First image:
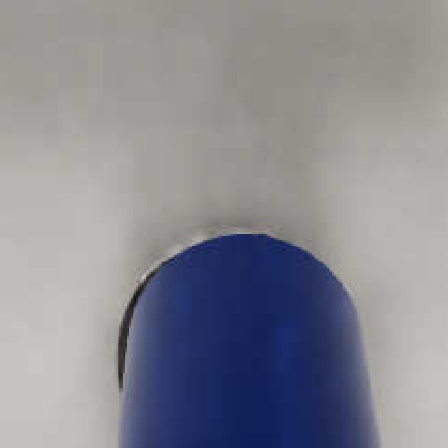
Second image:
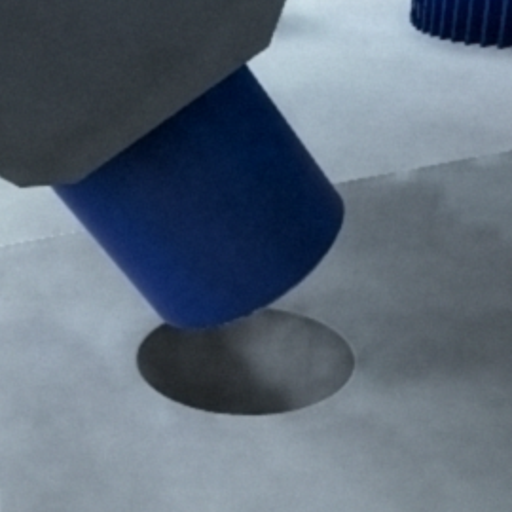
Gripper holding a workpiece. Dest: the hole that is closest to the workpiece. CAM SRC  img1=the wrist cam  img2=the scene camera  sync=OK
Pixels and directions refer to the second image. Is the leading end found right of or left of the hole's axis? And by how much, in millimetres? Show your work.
Leading end at (247,259), hole at (241,354)
Gap along the axis ≈ 9.0 mm
Pushed straight in, it lands at (246,354)
Its miss has a component of 5.2 px right
Scale that way ≈ 12.75 px/mm
Offset = 5.2 / 12.75 = 0.4 mm
=> Right, 0.4 mm
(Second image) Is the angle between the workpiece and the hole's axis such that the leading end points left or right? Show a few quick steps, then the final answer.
Leading end at (247,259)
10 mm back along its center line: (175,167)
If it were straight, that would be at (247,138)
The difference has a component of 72.4 px left
At about 14.12 px/mm, that's 72.4 / 14.12 = 5.1 mm
Its tail end leans asin(5.1 / 10) = 31° that way, so its leading end points right
=> Right
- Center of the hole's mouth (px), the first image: (232,356)
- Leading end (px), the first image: (245,346)
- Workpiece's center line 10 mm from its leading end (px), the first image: (248,439)
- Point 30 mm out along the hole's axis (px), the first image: (279,346)
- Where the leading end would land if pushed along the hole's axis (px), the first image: (234,349)
